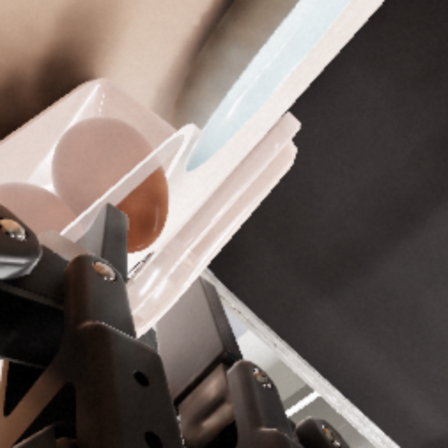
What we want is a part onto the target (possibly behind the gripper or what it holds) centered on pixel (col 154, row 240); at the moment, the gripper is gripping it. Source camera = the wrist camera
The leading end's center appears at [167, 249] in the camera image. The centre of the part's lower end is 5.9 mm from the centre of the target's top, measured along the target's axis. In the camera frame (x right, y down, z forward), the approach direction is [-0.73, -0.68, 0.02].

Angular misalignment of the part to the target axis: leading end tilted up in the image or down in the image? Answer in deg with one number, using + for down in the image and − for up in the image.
1
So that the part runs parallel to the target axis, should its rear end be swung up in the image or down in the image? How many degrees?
Down, 1°
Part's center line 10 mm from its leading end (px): [187, 267]
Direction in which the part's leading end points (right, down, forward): [-0.74, -0.67, 0.03]
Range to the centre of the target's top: 16.4 cm
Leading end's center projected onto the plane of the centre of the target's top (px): [156, 239]
